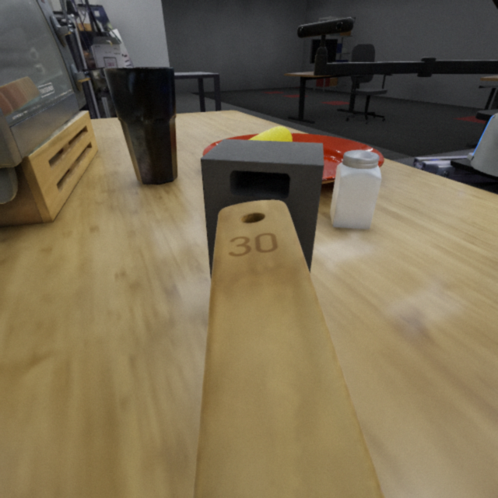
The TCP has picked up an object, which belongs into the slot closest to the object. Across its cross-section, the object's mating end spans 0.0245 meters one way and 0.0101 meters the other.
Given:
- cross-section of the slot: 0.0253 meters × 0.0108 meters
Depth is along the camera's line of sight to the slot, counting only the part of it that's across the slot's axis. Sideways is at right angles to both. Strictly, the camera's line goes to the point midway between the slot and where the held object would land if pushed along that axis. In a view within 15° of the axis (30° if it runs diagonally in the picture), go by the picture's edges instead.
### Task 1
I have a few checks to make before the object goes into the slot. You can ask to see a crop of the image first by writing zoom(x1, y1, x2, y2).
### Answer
zoom(70, 130, 320, 380)
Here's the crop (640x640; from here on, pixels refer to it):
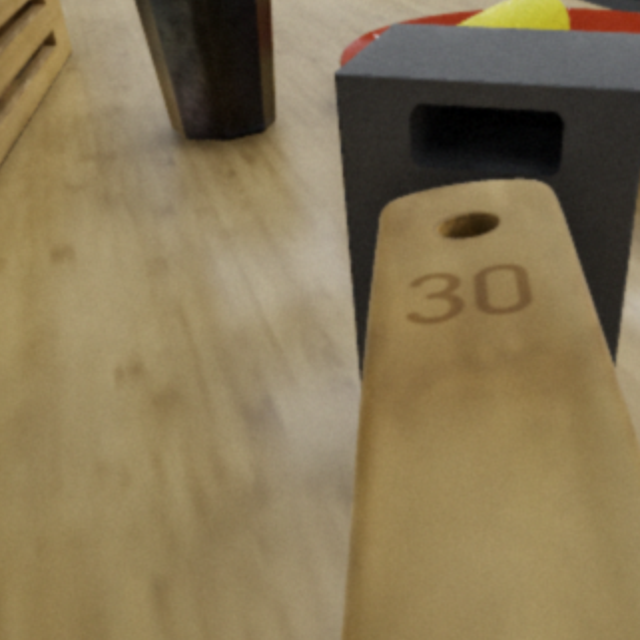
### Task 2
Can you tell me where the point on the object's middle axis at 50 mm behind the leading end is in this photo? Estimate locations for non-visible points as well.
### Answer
x=491, y=423
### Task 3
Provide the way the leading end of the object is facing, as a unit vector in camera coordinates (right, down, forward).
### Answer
[-0.03, -0.50, 0.86]
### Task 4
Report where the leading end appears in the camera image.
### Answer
x=467, y=208
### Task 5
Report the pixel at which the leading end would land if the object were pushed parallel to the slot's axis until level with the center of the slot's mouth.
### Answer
x=487, y=163
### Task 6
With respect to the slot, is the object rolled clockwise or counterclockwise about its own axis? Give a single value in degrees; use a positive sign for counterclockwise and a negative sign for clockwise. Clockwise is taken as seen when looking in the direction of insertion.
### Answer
8
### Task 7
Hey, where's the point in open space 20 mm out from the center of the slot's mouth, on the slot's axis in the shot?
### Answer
x=462, y=187
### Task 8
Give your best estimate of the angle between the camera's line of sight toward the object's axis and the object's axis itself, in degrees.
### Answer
23°
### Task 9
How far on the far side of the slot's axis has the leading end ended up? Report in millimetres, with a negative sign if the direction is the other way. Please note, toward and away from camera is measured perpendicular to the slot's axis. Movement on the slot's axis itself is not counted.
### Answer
3.5
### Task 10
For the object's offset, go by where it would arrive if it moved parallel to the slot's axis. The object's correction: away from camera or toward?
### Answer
Toward the camera.
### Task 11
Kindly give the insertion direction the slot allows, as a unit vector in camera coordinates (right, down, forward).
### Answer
[0.19, -0.52, 0.84]
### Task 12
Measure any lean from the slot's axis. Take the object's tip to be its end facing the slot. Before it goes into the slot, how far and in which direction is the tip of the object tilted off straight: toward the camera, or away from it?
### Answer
6° away from the camera
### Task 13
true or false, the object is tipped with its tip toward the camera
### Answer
false
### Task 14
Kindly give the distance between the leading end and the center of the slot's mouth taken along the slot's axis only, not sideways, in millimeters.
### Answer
18.0 mm
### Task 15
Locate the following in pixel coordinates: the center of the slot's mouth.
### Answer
x=484, y=140
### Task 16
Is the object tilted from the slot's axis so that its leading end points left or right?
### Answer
left
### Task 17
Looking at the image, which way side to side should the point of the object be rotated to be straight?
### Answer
Right
